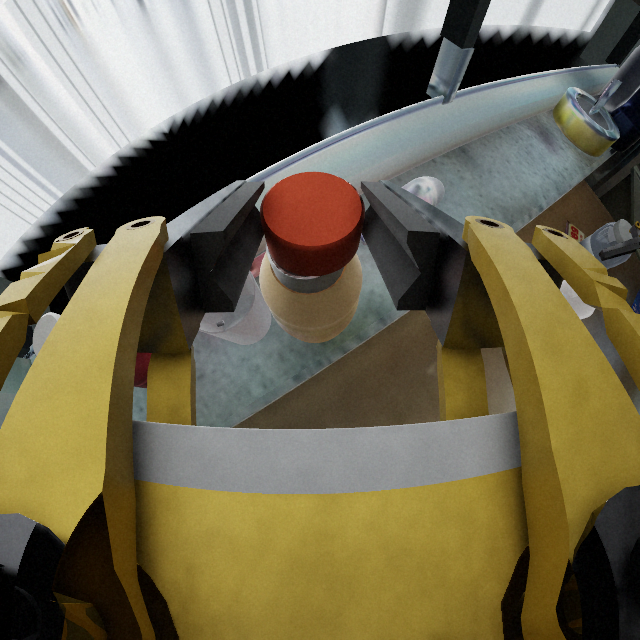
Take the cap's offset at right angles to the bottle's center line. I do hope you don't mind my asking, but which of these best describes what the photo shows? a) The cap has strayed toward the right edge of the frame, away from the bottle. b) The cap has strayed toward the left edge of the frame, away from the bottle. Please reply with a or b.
a

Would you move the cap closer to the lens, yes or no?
Yes

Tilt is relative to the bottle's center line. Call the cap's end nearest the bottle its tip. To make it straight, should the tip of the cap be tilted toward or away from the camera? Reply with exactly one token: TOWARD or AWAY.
AWAY

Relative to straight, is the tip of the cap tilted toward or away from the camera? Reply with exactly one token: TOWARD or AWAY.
TOWARD

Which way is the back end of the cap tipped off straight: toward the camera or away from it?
The back end is tipped away from the camera.
